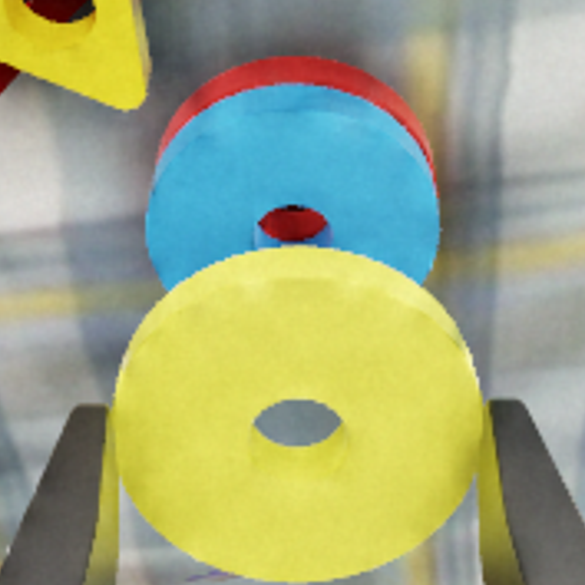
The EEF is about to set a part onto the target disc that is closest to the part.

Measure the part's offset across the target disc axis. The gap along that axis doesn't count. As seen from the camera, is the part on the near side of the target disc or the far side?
near

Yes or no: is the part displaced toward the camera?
Yes

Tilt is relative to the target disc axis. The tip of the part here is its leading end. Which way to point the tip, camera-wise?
Toward the camera.
